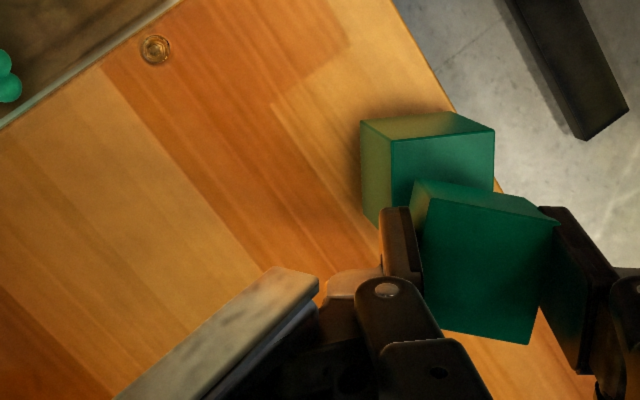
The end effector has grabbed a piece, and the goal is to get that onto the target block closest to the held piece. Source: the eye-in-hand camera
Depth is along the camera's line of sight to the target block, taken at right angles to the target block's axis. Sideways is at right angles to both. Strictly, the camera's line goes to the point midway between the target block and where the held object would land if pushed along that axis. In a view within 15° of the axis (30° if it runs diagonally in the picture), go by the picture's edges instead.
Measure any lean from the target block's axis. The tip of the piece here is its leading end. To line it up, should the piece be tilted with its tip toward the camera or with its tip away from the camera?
Tilt it 16° with its tip toward the camera.

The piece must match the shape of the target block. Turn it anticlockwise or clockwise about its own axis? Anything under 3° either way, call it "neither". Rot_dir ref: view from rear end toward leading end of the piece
Anticlockwise

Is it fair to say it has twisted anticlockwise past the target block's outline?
No

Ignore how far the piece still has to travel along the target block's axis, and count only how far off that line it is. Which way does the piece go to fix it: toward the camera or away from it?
Toward the camera, 8.3 mm.

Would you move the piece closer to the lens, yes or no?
Yes
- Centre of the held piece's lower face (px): (457, 240)
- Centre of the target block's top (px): (444, 189)
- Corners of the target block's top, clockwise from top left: (390, 140), (496, 128), (493, 234), (392, 249)
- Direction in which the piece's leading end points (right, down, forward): [0.02, -0.19, 0.98]
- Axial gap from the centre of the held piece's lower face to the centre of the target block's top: 7.6 mm
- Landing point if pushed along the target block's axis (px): (446, 230)
